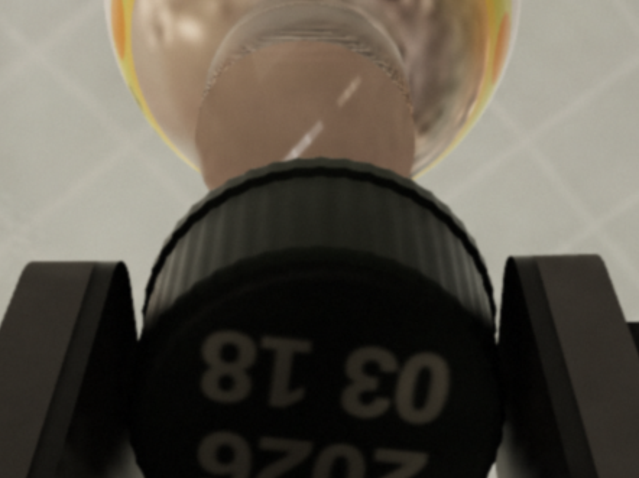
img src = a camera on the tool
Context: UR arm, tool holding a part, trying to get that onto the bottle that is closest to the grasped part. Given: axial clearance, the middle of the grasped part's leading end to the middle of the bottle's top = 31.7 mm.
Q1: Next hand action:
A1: Swing the part's rear end 2.3° further from the camera, pivoting on its leading end. Move the part 2.0 mm to the left and 2.9 mm nearer to the camera. Then slide it straight on.
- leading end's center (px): [321, 316]
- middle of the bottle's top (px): [305, 145]
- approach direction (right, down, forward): [-0.05, -0.40, 0.92]
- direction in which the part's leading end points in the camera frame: [-0.04, -0.36, 0.93]
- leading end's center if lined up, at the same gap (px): [298, 287]
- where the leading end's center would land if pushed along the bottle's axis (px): [322, 170]
